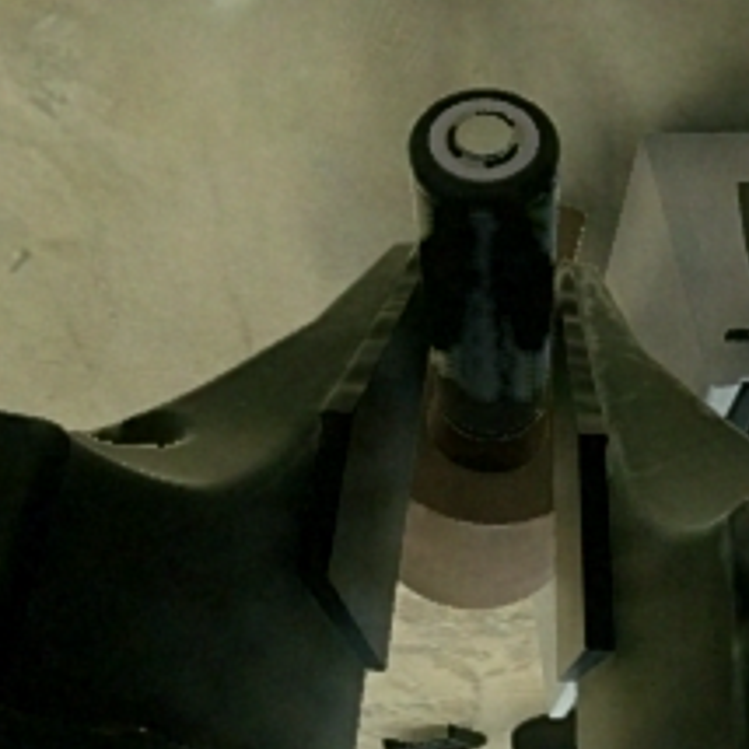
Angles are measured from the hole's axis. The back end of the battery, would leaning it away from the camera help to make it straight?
Yes

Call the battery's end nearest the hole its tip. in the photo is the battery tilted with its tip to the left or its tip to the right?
right
